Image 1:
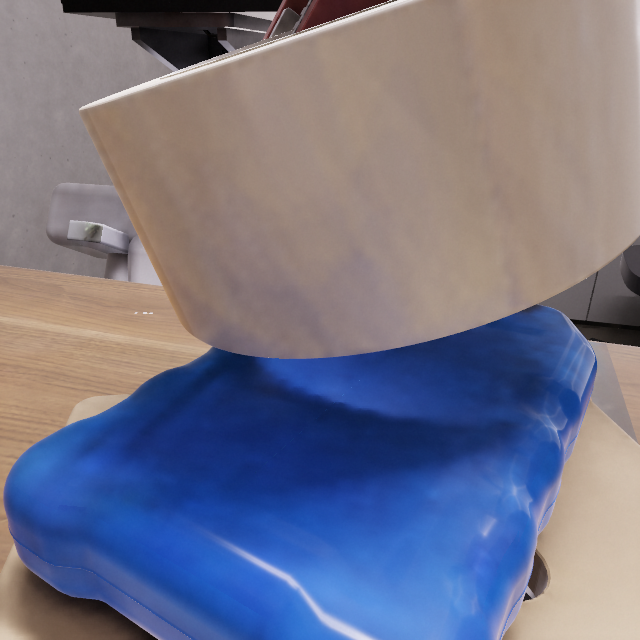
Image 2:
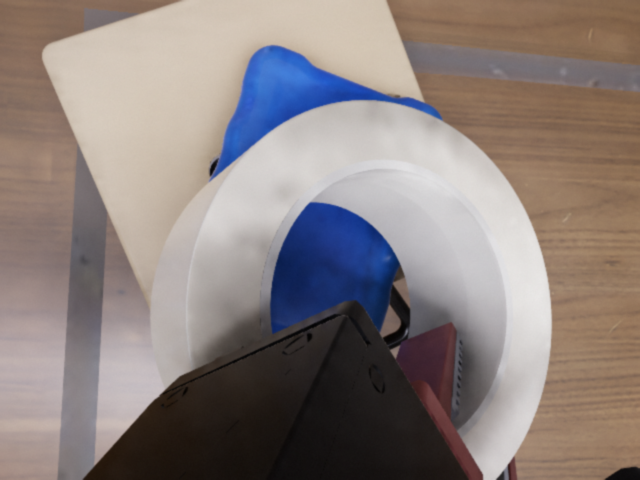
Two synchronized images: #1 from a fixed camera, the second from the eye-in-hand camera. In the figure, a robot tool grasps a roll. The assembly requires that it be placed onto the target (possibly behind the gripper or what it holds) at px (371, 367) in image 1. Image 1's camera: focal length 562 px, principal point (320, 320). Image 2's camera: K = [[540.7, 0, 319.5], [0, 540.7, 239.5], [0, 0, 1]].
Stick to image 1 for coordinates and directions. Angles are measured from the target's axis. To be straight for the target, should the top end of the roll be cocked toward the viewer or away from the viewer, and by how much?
Away from the viewer, 6.3°
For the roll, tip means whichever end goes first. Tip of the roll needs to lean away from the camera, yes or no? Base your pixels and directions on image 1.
No
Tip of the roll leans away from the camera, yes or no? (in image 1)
Yes
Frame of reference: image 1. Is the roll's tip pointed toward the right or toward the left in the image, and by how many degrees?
Toward the right, 17.2°
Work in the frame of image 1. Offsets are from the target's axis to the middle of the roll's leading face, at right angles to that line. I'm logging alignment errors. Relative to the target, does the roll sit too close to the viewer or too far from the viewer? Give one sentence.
It sits too far from the viewer.
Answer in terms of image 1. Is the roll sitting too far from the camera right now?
Yes
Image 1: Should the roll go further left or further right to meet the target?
left
